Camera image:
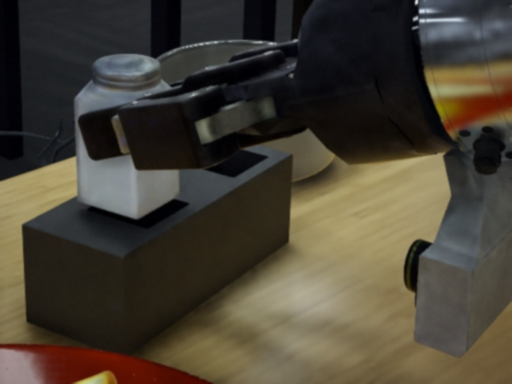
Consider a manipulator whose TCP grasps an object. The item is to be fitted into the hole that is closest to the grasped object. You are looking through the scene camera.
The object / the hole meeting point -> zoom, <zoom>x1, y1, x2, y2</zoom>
<zoom>0, 0, 270, 270</zoom>
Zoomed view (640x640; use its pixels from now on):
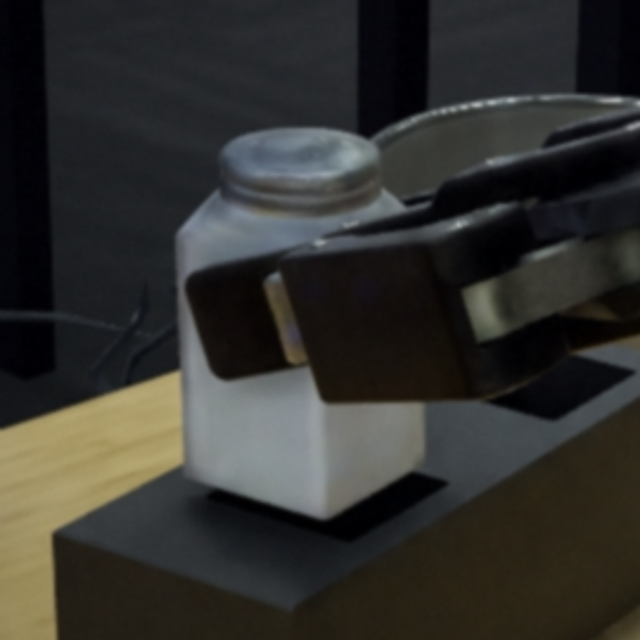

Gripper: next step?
Shift the object 4.5 mm right and 1.1 mm away from the camera. Then slide it straight in.

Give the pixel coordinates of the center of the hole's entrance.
(328, 489)

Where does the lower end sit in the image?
(305, 471)

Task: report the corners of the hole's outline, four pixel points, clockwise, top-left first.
(202, 496), (307, 439), (452, 482), (350, 543)

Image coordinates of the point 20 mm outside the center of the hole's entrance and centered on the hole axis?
(327, 397)

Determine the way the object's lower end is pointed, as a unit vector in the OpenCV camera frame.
[-0.03, 0.91, 0.41]

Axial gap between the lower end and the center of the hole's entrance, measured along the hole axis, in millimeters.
4.6 mm

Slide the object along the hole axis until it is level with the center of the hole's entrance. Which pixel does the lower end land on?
(305, 492)
